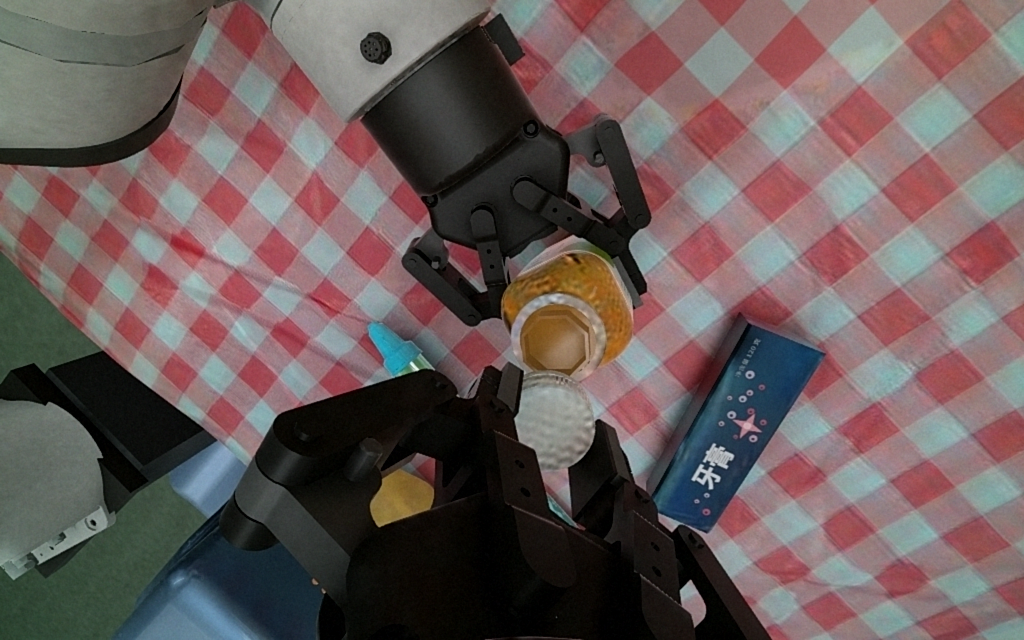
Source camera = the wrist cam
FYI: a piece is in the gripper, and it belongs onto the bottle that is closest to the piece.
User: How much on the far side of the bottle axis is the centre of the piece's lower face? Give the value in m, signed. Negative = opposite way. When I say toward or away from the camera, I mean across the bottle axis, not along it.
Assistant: +0.0178
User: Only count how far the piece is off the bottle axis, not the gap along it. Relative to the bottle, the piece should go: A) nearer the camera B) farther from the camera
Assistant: A
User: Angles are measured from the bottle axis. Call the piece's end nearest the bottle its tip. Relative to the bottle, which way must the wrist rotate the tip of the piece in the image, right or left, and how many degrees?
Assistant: Right, 8 degrees
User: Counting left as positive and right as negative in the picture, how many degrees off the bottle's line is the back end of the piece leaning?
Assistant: -8°
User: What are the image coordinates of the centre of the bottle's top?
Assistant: (554, 348)
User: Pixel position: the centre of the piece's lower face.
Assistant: (545, 413)
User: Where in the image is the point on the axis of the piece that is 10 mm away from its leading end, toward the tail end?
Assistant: (545, 425)
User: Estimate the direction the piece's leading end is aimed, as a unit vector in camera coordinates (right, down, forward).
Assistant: [0.05, -0.27, 0.96]
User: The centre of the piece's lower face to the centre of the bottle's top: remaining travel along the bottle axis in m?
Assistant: 0.0236 m
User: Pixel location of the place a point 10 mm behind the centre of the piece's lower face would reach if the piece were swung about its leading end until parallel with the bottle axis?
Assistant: (541, 425)
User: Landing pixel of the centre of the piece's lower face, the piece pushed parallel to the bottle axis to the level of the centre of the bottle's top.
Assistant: (552, 388)
